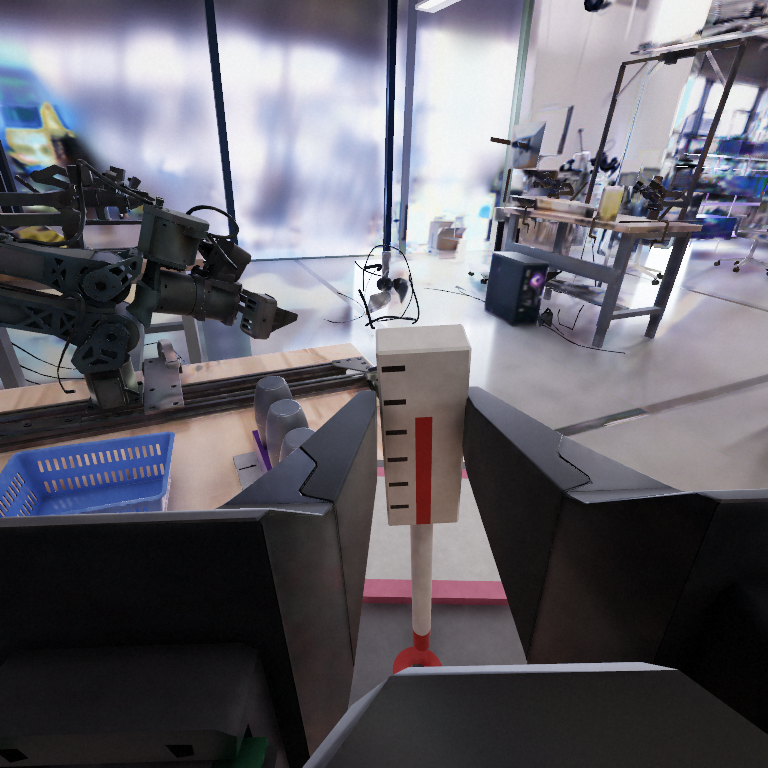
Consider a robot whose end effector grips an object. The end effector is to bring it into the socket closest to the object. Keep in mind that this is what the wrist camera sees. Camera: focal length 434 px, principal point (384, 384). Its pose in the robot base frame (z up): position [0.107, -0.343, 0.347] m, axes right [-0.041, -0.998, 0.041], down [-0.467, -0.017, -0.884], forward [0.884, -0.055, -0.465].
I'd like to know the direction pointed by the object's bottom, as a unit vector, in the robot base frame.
[0.13, -0.10, -0.99]
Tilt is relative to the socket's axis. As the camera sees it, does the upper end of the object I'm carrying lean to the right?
No
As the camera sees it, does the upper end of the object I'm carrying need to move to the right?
Yes
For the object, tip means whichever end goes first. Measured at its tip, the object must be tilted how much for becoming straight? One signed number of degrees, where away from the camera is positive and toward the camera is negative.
-9°
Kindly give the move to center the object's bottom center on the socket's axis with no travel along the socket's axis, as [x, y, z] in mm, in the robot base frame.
[0.4, -0.1, 0.0]
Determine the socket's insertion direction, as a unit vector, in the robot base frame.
[0.00, 0.00, -1.00]
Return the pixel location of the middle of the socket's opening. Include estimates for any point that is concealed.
(418, 671)
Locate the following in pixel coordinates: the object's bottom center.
(421, 646)
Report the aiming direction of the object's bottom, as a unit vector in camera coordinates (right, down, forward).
[0.05, 0.81, 0.58]
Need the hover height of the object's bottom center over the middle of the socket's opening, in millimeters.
18.8 mm
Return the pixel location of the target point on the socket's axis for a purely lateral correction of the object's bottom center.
(421, 645)
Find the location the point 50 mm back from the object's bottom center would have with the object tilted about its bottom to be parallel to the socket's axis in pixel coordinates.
(432, 561)
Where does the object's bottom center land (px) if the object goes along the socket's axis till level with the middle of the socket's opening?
(418, 672)
